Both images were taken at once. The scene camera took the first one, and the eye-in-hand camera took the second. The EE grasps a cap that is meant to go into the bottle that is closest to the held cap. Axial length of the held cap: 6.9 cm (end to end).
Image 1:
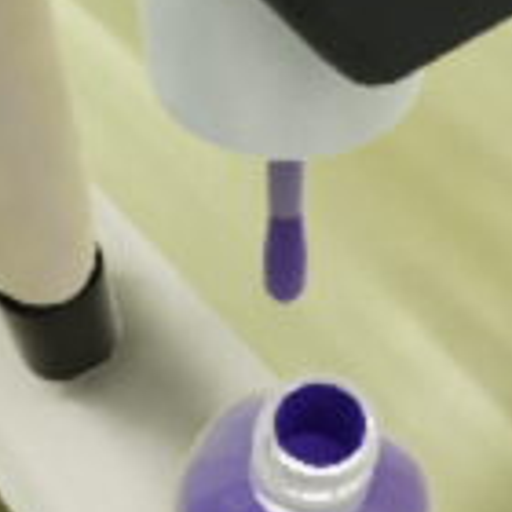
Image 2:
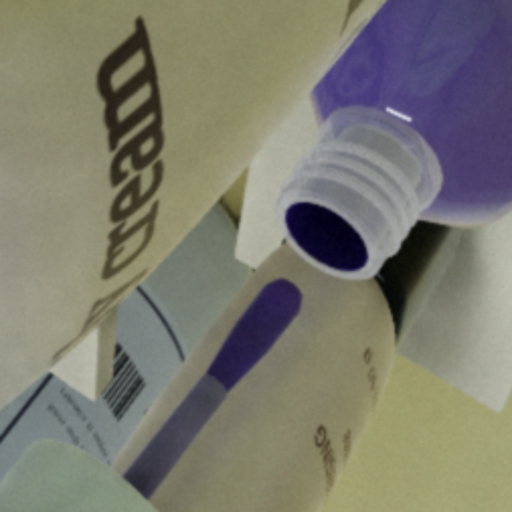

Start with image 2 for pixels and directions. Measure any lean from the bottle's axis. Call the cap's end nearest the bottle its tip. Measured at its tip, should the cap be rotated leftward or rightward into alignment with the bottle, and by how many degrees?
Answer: Leftward, 3°

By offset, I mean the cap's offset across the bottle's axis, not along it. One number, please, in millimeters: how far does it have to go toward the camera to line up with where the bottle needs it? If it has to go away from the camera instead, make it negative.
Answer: -8.3 mm
